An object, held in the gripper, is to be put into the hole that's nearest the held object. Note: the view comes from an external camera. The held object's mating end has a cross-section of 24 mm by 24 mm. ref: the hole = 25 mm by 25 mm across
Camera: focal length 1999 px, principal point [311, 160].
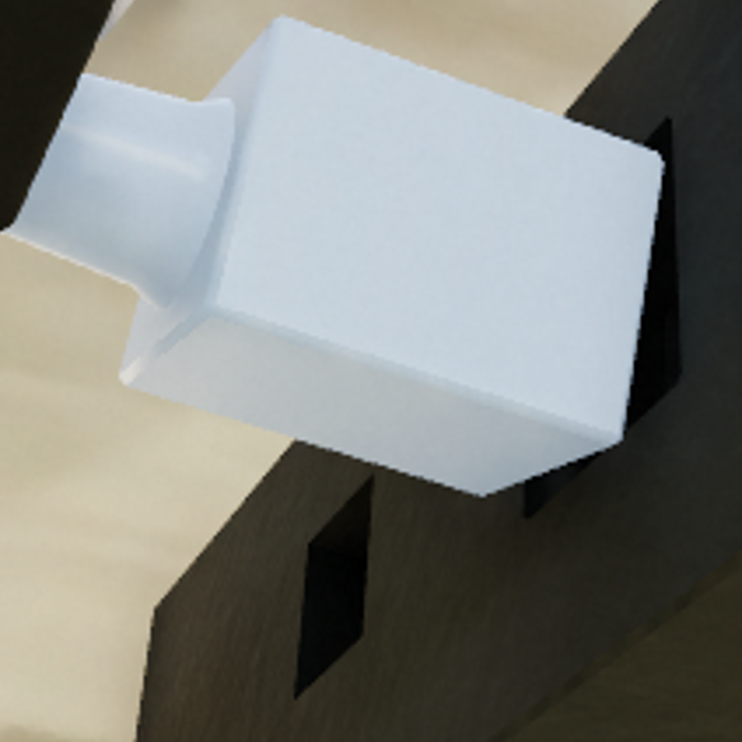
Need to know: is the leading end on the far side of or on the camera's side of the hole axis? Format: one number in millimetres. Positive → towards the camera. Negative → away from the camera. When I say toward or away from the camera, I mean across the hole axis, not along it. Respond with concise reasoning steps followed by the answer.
Leading end at [574, 332], hole at [596, 320]
Gap along the axis ≈ 0.9 mm
Pushed straight in, it lands at [584, 335]
Its miss has a component of 7.5 px away from the camera
Scale that way ≈ 5.0 px/mm
Offset = 7.5 / 5.0 = 1.5 mm
Answer: -1.5

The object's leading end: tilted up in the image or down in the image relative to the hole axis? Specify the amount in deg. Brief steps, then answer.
Leading end at [574, 332]
30 mm back along its center line: [229, 216]
If it were straight, that would be at [226, 226]
The difference has a component of 10.6 px up in the image
At about 13.03 px/mm, that's 10.6 / 13.03 = 0.8 mm
Its rear end leans asin(0.8 / 30) = 2° that way, so its leading end points down in the image
Answer: 2° down

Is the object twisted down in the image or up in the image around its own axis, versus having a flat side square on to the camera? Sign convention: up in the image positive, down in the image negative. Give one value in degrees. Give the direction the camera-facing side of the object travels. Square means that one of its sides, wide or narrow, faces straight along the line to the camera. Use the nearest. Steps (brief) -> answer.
Across its leading end, its midline runs from [551, 475] to [596, 197]
Square to the camera, that would run from [527, 474] to [621, 191]
So it's rolled about 22° up in the image
Answer: 22

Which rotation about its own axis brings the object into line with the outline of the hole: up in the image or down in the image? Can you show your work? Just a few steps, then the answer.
Across its leading end, its midline runs from [551, 475] to [596, 197]
Matched to the hole, that would run from [571, 462] to [577, 214]
So it's rolled about 16° down in the image
Answer: up
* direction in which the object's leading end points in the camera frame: [0.92, 0.32, 0.24]
